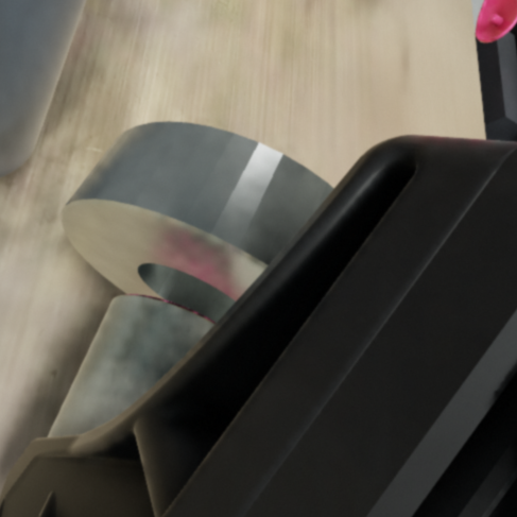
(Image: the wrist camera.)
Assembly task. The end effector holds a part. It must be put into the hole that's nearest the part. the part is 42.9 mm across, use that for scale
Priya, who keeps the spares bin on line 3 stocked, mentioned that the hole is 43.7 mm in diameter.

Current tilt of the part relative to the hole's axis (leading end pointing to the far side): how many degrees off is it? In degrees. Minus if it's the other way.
4
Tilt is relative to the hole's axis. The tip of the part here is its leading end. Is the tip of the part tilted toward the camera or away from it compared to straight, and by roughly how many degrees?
Away from the camera, 4°
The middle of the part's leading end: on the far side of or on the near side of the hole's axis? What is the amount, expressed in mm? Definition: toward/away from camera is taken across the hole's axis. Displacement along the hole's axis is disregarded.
far side, 2.0 mm
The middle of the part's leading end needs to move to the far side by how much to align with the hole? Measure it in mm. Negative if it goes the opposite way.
-2.0
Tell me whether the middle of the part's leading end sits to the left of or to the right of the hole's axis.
left
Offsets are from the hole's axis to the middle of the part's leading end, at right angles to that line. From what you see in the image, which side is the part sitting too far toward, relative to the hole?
The left
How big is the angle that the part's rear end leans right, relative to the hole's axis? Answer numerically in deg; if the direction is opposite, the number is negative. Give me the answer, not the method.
7
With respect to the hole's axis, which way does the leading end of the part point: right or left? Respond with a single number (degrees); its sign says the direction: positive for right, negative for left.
-7
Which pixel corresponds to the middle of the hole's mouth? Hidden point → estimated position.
[195, 300]
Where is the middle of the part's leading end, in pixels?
[174, 323]
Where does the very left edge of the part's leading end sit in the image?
[113, 299]
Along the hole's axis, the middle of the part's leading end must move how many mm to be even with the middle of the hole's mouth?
9.5 mm
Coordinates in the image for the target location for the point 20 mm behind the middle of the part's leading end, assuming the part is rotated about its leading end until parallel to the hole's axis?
[143, 382]
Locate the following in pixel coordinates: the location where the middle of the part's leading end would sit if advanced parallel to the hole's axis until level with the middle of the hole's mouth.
[187, 297]
